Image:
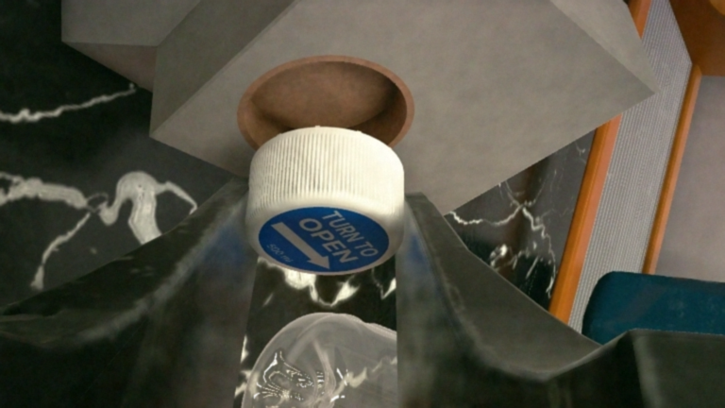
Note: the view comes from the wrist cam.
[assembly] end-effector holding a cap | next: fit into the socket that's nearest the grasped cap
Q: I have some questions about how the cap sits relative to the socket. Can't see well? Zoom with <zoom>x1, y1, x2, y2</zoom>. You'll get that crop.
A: <zoom>220, 0, 520, 300</zoom>
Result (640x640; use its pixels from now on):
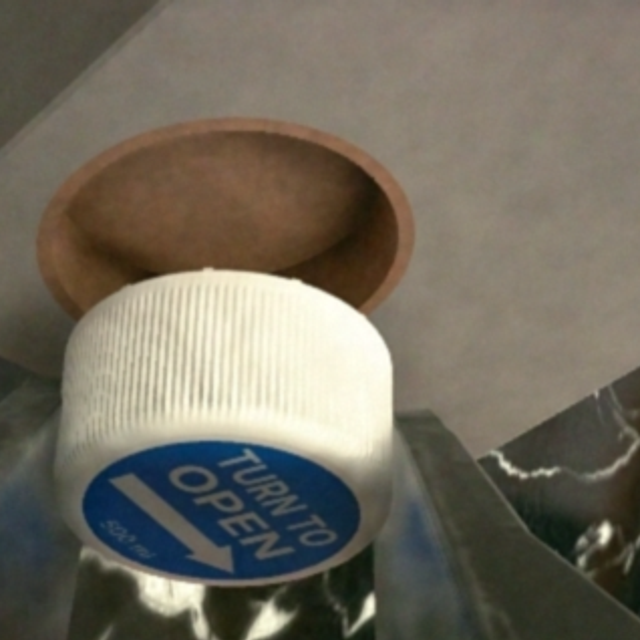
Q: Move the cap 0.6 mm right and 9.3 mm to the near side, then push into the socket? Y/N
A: No. Tilt the cap's back end 6° right, pivoting on its leading end. Then make that move, and slide it straight in.
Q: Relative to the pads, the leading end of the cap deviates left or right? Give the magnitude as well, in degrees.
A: Left, 1°
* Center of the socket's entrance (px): (227, 252)
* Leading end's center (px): (229, 369)
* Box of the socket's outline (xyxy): [54, 130, 398, 353]
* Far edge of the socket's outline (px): (234, 353)
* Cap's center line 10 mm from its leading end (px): (224, 460)
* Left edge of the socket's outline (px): (54, 263)
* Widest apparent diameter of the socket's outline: 345 px
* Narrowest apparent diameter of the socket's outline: 223 px
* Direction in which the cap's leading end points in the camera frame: [0.02, -0.84, 0.54]
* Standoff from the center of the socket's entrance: 6.4 mm
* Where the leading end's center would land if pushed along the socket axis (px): (225, 315)
